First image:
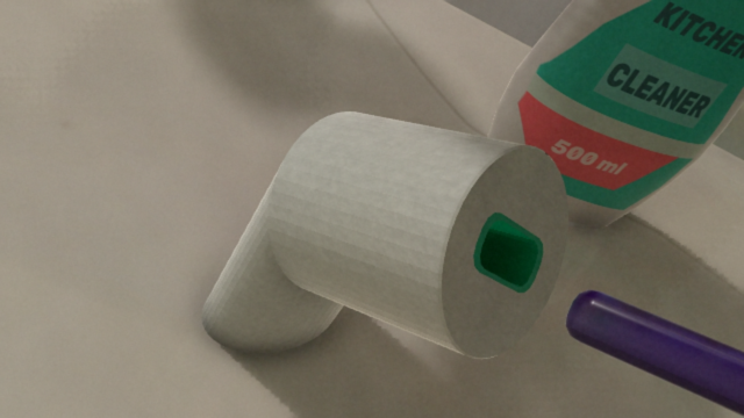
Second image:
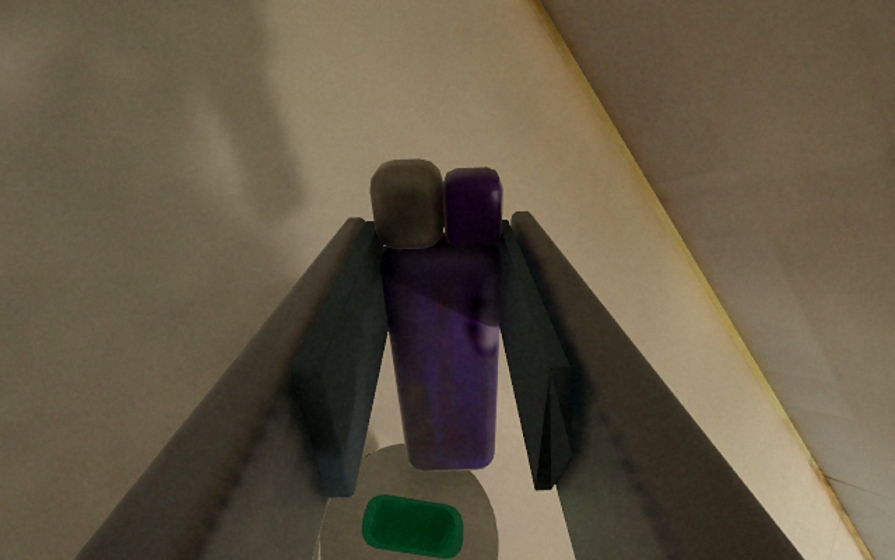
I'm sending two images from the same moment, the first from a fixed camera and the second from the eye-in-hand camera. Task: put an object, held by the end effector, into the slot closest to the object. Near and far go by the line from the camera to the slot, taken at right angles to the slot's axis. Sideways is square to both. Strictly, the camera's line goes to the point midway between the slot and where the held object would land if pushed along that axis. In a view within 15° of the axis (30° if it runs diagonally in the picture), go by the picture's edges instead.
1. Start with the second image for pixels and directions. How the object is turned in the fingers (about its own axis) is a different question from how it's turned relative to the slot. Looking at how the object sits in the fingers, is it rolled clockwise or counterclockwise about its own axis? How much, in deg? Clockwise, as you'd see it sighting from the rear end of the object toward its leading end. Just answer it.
0 degrees
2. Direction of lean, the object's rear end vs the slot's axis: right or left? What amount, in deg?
Left, 16 degrees
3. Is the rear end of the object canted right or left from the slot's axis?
Left
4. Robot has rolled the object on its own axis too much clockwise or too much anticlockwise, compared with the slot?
anticlockwise
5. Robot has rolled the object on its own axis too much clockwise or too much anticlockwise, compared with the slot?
anticlockwise
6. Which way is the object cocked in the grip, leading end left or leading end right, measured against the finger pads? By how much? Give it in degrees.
0 degrees
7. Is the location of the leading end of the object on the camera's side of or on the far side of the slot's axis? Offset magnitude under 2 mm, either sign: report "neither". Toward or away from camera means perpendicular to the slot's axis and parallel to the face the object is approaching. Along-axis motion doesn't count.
Far side
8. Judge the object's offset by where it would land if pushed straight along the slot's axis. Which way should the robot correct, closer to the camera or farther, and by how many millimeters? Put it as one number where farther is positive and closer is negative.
-9.4 mm
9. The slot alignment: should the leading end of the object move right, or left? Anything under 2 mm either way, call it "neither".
Left
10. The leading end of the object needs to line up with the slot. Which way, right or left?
Left
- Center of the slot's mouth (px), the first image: (510, 254)
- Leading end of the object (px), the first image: (575, 311)
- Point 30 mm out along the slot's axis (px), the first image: (628, 289)
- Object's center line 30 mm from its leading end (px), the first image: (719, 373)
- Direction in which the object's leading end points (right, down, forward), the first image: [-0.82, -0.35, 0.45]
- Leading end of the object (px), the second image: (450, 458)
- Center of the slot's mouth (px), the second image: (413, 525)
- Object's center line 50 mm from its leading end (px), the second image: (443, 307)
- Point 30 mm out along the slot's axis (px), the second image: (434, 471)
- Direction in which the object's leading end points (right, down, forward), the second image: [0.04, 0.86, 0.51]
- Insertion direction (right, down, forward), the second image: [-0.22, 0.80, 0.56]
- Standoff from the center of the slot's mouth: 23.1 mm
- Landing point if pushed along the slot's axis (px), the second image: (433, 498)
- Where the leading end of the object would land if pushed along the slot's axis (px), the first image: (486, 281)
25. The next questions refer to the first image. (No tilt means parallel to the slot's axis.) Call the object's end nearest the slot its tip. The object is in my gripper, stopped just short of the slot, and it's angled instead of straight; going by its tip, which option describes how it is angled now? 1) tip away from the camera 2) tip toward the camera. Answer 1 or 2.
2
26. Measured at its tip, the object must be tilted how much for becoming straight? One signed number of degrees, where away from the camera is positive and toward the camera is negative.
+15°
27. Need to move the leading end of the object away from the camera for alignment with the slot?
Yes
